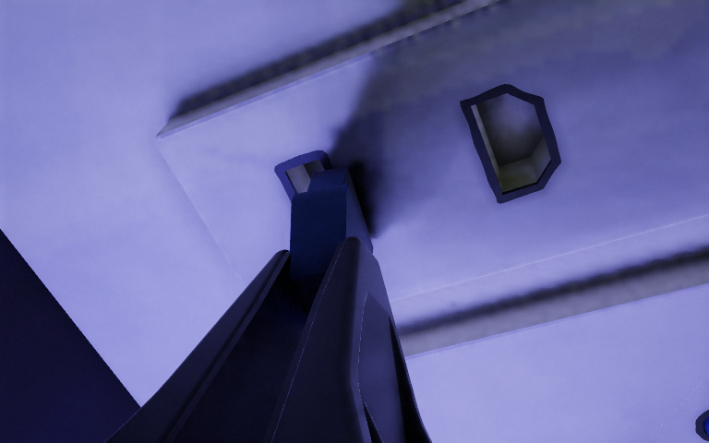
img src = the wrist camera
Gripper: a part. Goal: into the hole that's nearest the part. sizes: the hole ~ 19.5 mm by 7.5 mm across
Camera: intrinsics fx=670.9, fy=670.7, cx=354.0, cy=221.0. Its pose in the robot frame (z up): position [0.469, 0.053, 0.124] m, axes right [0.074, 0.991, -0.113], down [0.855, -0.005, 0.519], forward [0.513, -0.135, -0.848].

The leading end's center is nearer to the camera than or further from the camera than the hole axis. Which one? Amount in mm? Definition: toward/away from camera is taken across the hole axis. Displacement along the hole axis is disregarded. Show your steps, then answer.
Leading end at (343, 211), hole at (323, 207)
Gap along the axis ≈ 2.2 mm
Pushed straight in, it lands at (345, 205)
Its miss has a component of 7.5 px nearer to the camera
Scale that way ≈ 4.48 px/mm
Offset = 7.5 / 4.48 = 1.7 mm
So: Nearer, 1.7 mm

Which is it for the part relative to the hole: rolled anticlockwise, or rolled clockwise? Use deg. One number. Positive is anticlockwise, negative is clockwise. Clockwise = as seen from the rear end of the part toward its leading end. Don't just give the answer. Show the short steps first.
Across its leading end, its midline runs from (327, 214) to (361, 208)
Matched to the hole, that would run from (327, 216) to (360, 206)
So it's rolled about 8° clockwise
So: -8

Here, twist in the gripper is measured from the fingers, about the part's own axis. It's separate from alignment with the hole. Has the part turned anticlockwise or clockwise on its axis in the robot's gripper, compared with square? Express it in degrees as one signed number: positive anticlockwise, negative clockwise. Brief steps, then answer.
Across its leading end, its midline runs from (327, 214) to (361, 208)
Square in the fingers, that would run from (327, 215) to (360, 208)
So it's rolled about 1° clockwise
So: -1

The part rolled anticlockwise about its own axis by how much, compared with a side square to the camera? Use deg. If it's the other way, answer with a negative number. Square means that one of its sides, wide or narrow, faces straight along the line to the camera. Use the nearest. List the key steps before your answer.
Across its leading end, its midline runs from (327, 214) to (361, 208)
Square to the camera, that would run from (326, 207) to (361, 215)
So it's rolled about 27° anticlockwise
So: 27

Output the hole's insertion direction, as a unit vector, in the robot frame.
[0.00, 0.00, -1.00]

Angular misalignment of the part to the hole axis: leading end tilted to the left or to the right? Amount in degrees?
Left, 1 degree

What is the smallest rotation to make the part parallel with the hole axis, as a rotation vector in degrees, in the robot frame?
[0, -1, 0]

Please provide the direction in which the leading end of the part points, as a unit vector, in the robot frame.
[-0.02, -0.01, -1.00]

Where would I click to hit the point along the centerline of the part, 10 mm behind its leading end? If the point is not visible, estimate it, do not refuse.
(337, 241)

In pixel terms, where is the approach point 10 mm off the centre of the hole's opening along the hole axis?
(314, 235)
